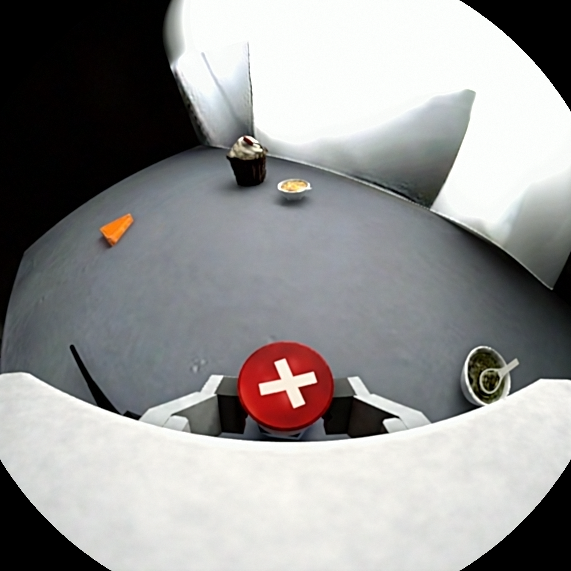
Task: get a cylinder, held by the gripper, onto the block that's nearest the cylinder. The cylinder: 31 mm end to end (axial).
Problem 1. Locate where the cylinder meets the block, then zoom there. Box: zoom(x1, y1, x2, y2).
zoom(240, 340, 360, 460)
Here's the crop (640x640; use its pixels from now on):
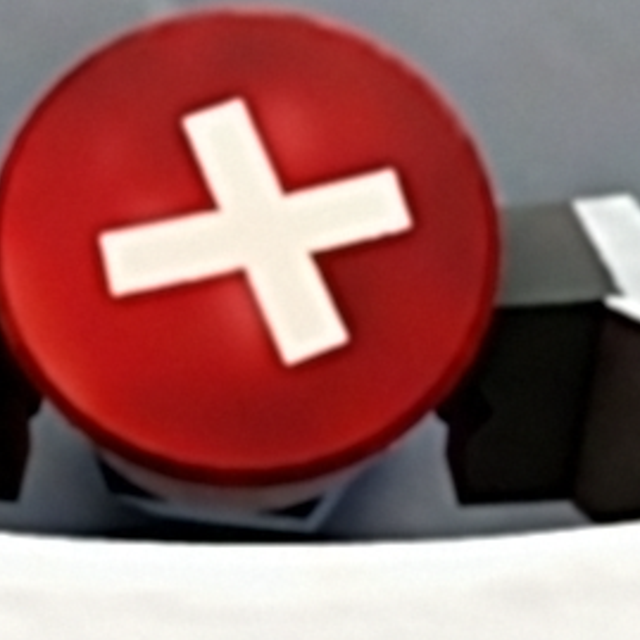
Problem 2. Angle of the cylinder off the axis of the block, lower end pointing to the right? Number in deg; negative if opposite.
-4.5
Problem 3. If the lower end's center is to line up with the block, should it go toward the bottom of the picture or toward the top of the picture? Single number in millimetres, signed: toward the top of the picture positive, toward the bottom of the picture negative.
-0.2
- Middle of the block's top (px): [230, 347]
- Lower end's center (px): [238, 331]
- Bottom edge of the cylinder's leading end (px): [238, 513]
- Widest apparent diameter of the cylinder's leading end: 378 px
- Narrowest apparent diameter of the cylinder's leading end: 352 px
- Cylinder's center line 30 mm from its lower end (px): [244, 233]
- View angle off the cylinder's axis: 11.5°
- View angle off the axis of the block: 11.9°
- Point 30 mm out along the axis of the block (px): [195, 259]
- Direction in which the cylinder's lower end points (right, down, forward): [-0.02, 0.65, 0.76]
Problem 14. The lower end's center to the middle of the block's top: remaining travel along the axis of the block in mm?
Hard to tell when looking along the axis: probably 2 to 14 mm. A look from the side would help.
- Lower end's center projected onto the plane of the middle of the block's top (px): [243, 345]
